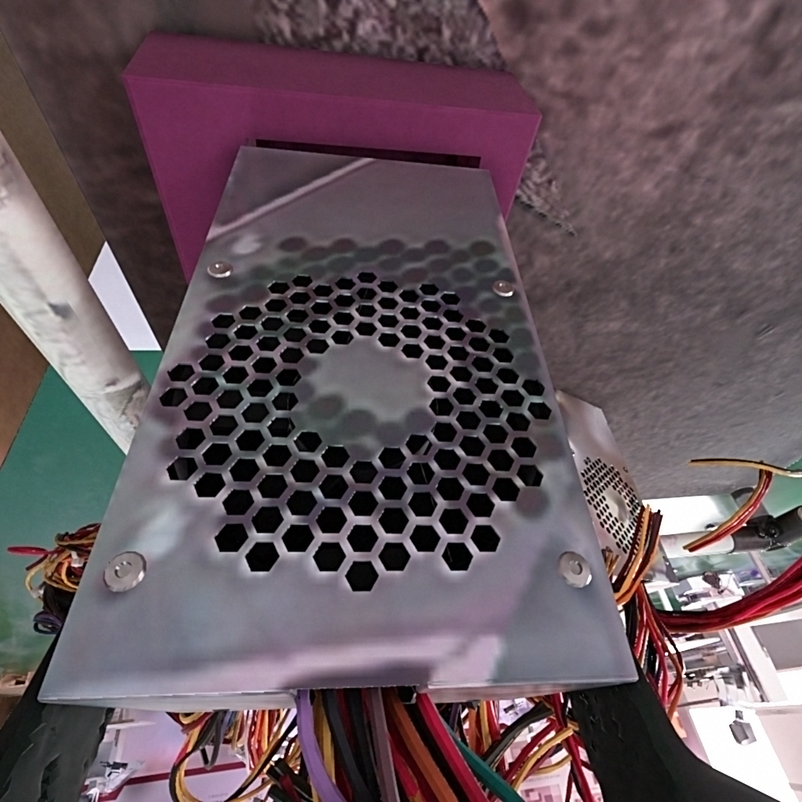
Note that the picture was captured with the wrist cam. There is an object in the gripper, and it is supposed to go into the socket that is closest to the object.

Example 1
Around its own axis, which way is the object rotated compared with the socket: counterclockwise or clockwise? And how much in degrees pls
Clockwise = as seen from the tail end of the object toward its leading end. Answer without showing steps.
1° counterclockwise

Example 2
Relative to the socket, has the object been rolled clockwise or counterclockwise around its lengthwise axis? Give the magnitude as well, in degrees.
1° counterclockwise

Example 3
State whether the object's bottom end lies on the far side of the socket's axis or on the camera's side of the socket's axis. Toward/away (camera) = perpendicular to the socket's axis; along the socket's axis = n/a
Camera's side

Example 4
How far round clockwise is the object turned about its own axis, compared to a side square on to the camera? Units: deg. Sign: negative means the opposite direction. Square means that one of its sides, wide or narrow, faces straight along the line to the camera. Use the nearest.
2
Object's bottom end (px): (364, 240)
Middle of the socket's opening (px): (363, 230)
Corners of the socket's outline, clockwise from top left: (243, 138), (483, 156), (446, 294), (265, 290)
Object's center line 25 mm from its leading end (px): (363, 282)
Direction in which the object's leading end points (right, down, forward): [-0.04, -0.81, 0.59]
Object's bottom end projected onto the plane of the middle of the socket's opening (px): (362, 224)
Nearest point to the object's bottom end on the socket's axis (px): (365, 246)
